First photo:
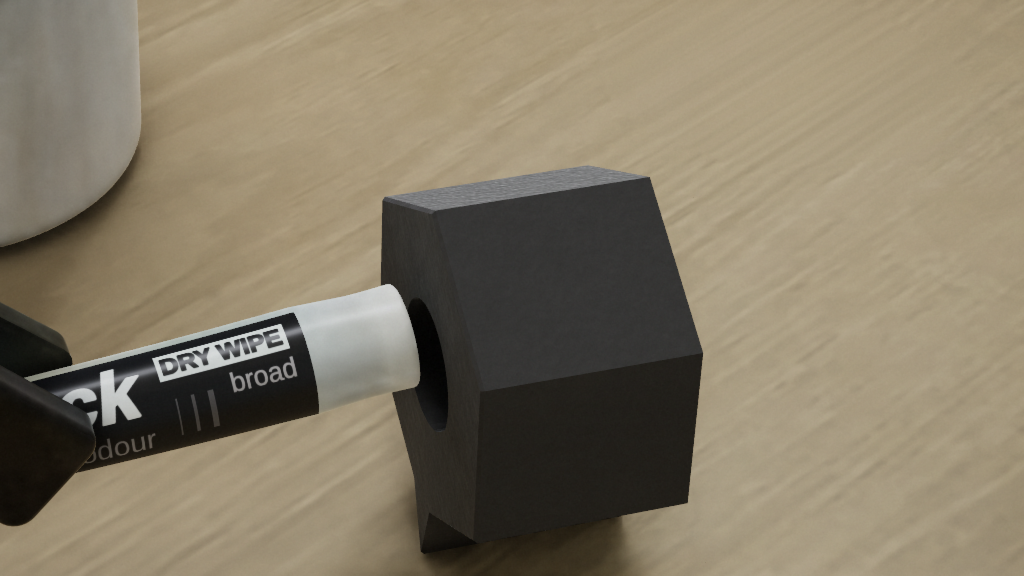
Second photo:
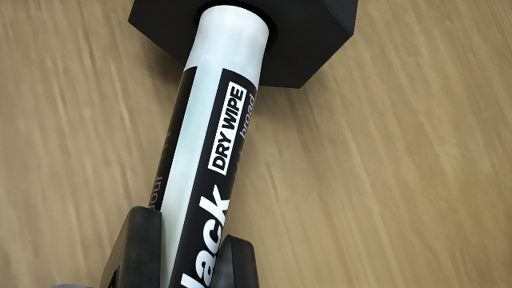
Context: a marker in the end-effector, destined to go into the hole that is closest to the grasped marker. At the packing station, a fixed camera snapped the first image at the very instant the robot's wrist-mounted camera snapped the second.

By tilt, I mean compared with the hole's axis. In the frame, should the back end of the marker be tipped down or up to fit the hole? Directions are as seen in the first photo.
up
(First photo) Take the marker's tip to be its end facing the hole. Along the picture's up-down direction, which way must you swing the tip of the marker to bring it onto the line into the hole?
Downward
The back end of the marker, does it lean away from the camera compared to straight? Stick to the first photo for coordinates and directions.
Yes
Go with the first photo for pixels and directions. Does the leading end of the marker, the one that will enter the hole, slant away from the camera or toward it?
toward
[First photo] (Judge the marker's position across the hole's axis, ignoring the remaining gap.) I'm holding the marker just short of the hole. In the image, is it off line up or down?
up
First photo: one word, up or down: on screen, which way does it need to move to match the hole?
down
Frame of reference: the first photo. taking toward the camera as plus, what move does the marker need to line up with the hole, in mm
-2.7 mm
